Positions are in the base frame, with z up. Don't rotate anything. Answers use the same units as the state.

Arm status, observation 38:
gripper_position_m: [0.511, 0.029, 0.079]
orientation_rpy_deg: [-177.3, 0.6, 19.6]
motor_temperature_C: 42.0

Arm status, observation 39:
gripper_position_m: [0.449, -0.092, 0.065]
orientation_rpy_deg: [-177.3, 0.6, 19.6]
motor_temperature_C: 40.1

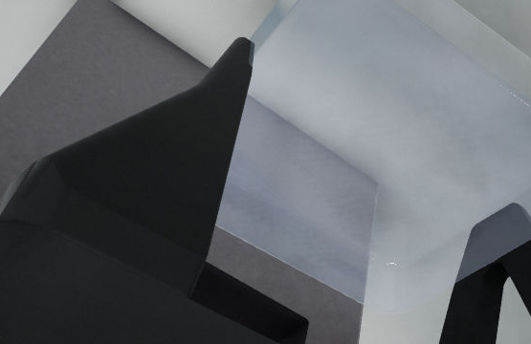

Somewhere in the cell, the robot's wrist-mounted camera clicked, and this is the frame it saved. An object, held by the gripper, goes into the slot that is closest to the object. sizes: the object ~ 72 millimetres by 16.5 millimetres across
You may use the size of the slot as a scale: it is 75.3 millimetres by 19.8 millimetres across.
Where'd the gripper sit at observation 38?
[0.511, 0.029, 0.079]
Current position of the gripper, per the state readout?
[0.449, -0.092, 0.065]
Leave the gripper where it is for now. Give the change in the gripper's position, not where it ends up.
[0.000, 0.000, 0.000]
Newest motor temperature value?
40.1 C
